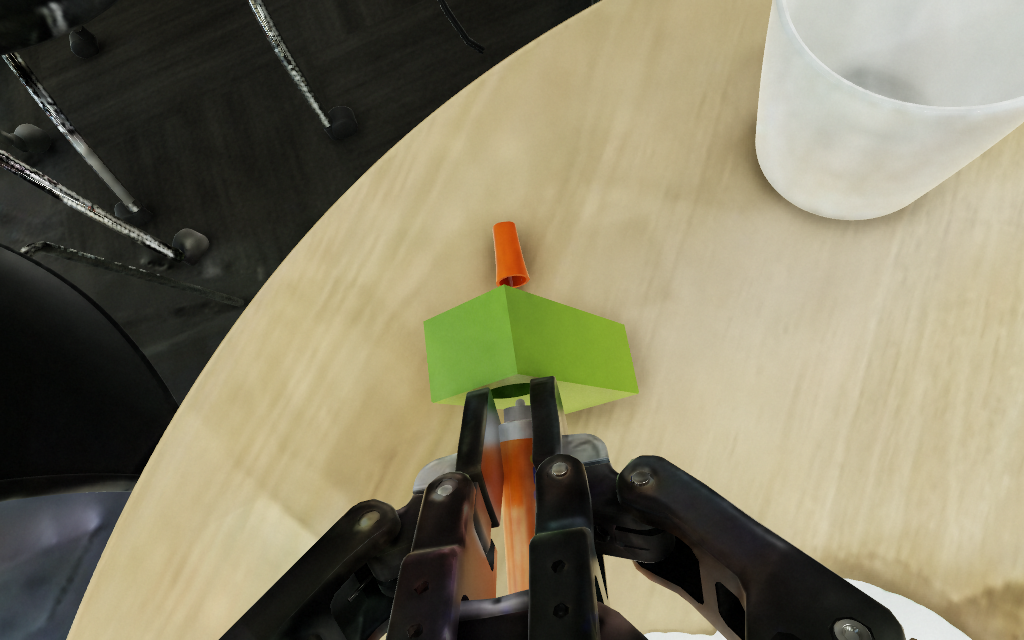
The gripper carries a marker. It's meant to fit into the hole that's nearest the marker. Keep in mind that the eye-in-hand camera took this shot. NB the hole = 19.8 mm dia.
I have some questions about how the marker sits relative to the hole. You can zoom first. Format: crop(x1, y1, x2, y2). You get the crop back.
crop(390, 300, 650, 560)
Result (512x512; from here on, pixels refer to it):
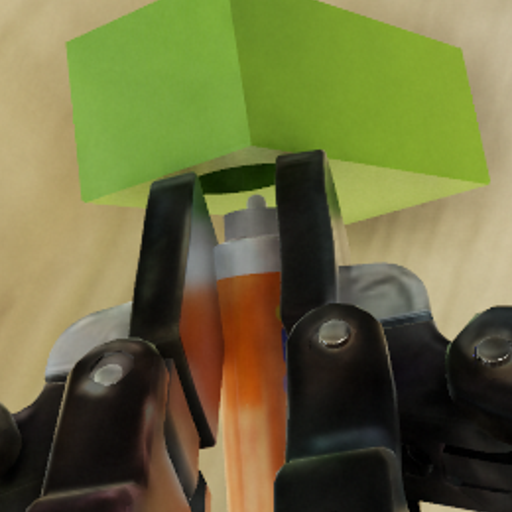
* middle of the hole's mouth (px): [242, 179]
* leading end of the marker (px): [255, 194]
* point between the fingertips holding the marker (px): [252, 215]
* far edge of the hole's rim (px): [244, 191]
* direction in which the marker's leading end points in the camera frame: [-0.08, -0.94, 0.32]
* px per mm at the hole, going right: 6.1
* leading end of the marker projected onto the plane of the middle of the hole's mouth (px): [252, 171]
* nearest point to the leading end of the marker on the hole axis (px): [245, 202]
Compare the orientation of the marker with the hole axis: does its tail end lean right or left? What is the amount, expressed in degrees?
4° left
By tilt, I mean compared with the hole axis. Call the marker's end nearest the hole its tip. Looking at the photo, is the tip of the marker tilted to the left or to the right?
To the right.
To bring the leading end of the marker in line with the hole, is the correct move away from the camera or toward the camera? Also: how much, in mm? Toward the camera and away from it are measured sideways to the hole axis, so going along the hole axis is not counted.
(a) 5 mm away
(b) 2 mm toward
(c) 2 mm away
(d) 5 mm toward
a
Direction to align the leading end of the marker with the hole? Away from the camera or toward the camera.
away
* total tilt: 4°
